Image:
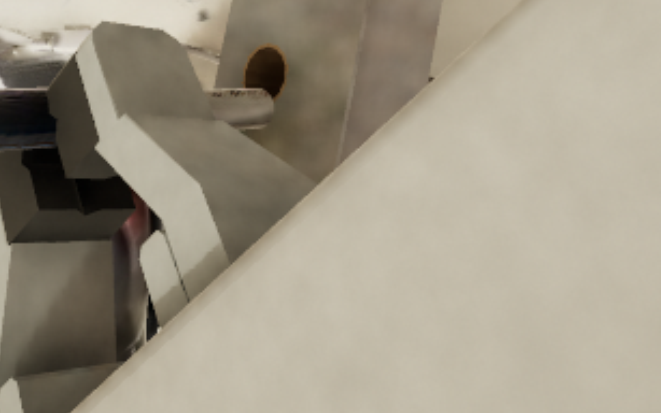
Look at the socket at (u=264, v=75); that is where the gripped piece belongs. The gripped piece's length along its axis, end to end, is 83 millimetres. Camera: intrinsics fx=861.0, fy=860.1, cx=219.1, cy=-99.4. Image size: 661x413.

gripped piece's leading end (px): (263, 108)
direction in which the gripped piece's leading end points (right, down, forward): [0.70, 0.13, 0.70]
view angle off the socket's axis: 47°
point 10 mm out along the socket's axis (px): (230, 70)
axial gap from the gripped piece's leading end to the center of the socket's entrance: 11.4 mm
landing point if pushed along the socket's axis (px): (303, 112)
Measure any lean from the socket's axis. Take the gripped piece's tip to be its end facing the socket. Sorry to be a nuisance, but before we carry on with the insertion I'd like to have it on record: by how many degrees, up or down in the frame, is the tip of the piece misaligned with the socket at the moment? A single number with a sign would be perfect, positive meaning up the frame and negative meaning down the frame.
+6°
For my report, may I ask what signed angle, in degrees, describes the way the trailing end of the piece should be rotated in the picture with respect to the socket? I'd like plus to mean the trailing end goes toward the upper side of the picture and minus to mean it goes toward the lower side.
+6°
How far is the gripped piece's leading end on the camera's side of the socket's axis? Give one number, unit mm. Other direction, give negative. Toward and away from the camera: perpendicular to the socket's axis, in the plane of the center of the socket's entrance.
+12.7
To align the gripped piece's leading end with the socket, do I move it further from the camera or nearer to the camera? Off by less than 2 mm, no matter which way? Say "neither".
further
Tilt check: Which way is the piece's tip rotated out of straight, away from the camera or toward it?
The tip is rotated 5° away from the camera.
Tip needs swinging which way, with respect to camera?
Toward the camera.
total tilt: 8°
